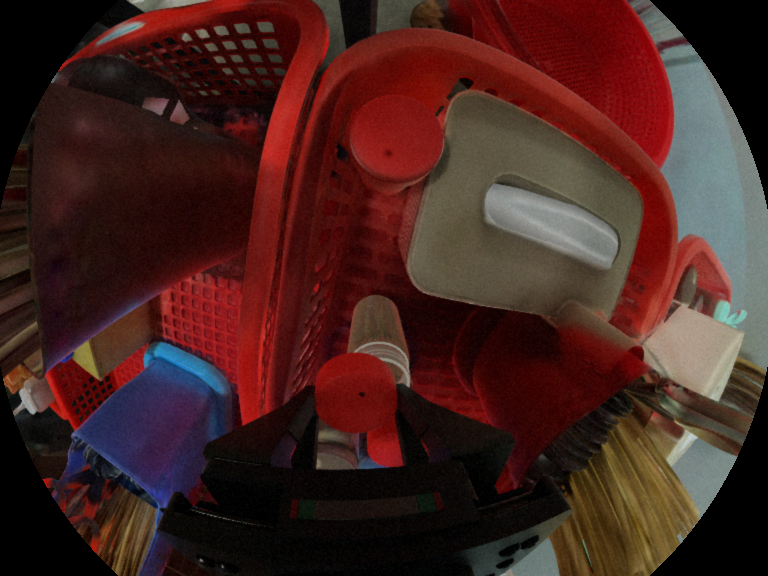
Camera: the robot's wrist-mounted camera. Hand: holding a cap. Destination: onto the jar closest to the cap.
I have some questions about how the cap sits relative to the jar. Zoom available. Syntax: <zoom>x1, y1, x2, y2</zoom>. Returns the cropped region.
<zoom>270, 290, 450, 470</zoom>
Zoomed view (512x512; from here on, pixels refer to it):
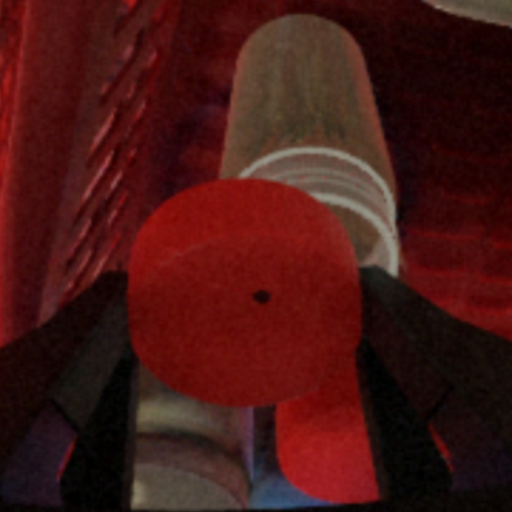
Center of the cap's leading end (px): (243, 273)
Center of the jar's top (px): (311, 268)
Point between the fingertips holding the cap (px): (244, 298)
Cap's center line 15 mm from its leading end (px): (245, 324)
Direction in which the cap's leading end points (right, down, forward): [-0.12, -0.29, 0.95]
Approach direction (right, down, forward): [-0.05, -0.30, 0.95]
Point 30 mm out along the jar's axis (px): (317, 377)
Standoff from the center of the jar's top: 4.0 mm
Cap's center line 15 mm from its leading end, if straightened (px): (239, 325)
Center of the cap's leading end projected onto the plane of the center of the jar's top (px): (243, 260)
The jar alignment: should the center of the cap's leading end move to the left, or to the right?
Right
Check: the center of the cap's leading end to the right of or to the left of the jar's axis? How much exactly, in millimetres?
Left, 13.0 mm
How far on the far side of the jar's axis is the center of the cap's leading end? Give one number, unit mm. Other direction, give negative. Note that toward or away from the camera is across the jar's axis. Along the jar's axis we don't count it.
-1.8
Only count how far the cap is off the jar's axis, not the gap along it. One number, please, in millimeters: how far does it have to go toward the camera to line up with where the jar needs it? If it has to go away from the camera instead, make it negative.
-1.8 mm
